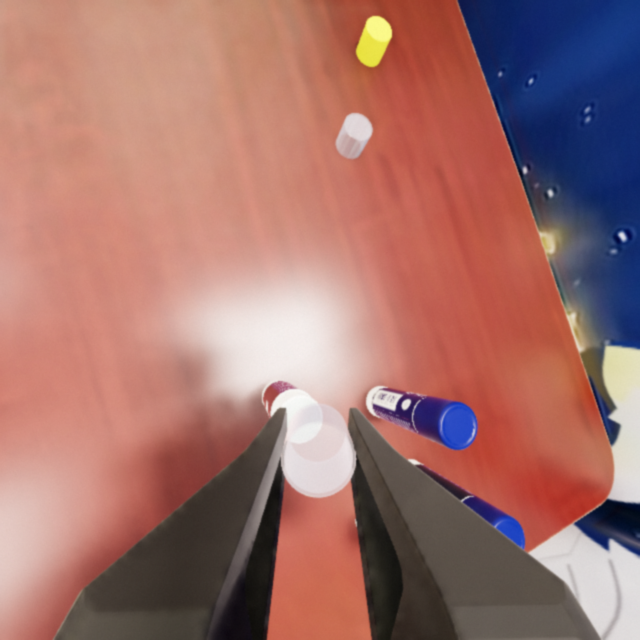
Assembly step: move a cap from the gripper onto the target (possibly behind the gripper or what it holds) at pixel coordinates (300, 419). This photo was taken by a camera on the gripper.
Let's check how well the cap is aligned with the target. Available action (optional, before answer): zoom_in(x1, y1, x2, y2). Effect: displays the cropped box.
zoom_in(250, 380, 380, 510)
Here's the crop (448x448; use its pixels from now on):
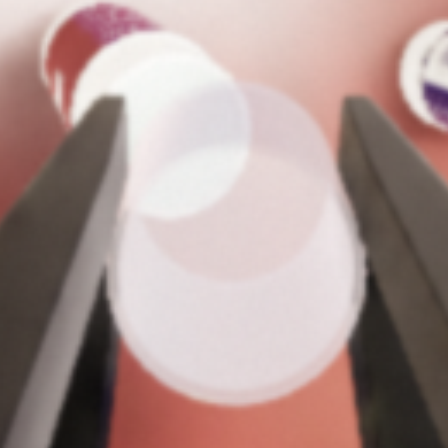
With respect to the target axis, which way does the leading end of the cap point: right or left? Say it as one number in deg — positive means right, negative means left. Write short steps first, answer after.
Leading end at (232, 184)
20 mm back along its center line: (236, 255)
If it were straight, that would be at (280, 232)
The difference has a component of 43.0 px left
At about 9.54 px/mm, that's 43.0 / 9.54 = 4.5 mm
Its tail end leans asin(4.5 / 20) = 13° that way, so its leading end points right
Answer: 13
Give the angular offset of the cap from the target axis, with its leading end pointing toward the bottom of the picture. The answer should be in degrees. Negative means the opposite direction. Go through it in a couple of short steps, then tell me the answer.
Leading end at (232, 184)
20 mm back along its center line: (236, 255)
If it were straight, that would be at (280, 232)
The difference has a component of 21.0 px toward the bottom of the picture
At about 10.34 px/mm, that's 21.0 / 10.34 = 2.0 mm
Its tail end leans asin(2.0 / 20) = 6° that way, so its leading end points toward the top of the picture
Answer: -6
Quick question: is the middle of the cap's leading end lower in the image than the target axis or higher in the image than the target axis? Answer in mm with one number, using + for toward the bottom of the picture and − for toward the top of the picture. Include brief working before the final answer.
Leading end at (232, 184), target at (174, 135)
Gap along the axis ≈ 20.5 mm
Pushed straight on, it lands at (195, 148)
Its miss has a component of 14.9 px toward the bottom of the picture
Scale that way ≈ 7.43 px/mm
Offset = 14.9 / 7.43 = 2.0 mm
Answer: 2.0
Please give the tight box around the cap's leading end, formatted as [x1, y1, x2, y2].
[128, 80, 335, 289]
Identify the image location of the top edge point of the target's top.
(174, 52)
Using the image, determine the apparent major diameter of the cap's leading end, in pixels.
211 px
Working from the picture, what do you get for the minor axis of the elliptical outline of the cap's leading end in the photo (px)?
206 px
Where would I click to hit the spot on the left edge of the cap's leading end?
(127, 183)
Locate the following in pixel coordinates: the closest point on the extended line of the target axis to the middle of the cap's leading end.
(207, 169)
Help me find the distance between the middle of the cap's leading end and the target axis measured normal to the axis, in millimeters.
3.7 mm
